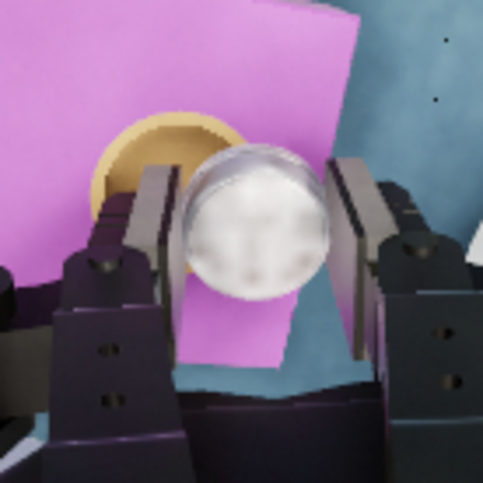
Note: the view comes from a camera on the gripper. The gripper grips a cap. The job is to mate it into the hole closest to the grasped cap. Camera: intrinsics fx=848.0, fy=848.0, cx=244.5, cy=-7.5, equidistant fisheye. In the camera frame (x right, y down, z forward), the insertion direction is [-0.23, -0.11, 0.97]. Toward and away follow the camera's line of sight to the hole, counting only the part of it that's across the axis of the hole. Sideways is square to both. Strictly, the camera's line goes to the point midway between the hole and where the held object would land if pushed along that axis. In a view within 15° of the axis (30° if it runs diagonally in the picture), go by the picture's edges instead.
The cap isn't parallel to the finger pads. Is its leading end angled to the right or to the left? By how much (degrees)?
0 deg
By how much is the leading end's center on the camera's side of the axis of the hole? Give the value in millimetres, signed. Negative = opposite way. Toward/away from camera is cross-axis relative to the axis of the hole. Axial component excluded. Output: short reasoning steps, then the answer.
Leading end at (254, 210), hole at (177, 195)
Gap along the axis ≈ 7.7 mm
Pushed straight in, it lands at (245, 196)
Its miss has a component of 34.8 px further from the camera
Scale that way ≈ 4.63 px/mm
Offset = 34.8 / 4.63 = 7.5 mm
So: -7.5
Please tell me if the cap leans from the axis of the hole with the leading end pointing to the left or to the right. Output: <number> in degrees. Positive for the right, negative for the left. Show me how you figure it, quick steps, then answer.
Leading end at (254, 210)
10 mm back along its center line: (256, 234)
If it were straight, that would be at (267, 229)
The difference has a component of 12.4 px to the left
At about 5.52 px/mm, that's 12.4 / 5.52 = 2.2 mm
Its back end leans asin(2.2 / 10) = 13° that way, so its leading end points to the right
So: 13
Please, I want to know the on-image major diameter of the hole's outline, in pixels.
148 px
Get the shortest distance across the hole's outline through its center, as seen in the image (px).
137 px
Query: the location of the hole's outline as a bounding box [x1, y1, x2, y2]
[103, 124, 249, 263]
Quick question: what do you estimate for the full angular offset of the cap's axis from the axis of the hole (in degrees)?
13 deg
